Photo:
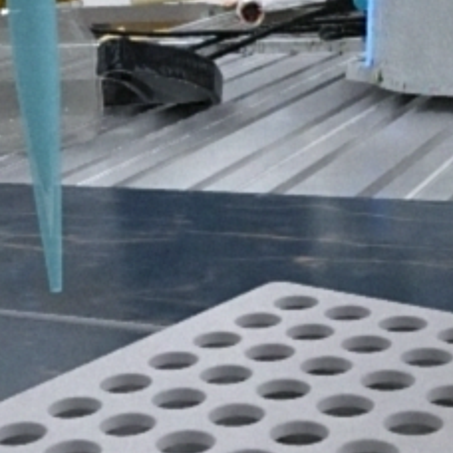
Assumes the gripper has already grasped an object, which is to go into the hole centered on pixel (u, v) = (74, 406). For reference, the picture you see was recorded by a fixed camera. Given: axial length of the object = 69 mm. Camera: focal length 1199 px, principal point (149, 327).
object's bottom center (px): (56, 290)
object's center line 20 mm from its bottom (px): (43, 153)
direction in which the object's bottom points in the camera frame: [0.06, 0.94, 0.33]
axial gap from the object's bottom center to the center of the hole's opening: 15.2 mm
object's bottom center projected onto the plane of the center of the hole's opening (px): (67, 387)
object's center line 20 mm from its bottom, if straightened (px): (40, 153)
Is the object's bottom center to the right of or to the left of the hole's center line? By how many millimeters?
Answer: left, 0.7 mm
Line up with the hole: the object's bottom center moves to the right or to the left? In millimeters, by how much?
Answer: right, 0.7 mm
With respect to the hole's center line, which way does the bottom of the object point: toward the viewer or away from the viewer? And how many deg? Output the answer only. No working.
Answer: 0°
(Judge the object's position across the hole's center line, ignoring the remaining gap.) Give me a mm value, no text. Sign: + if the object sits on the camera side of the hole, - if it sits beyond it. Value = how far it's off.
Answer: -7.6
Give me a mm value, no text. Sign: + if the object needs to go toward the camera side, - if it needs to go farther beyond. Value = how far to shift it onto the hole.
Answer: 7.6
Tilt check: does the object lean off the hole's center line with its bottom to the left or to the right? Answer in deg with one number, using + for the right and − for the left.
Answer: -1
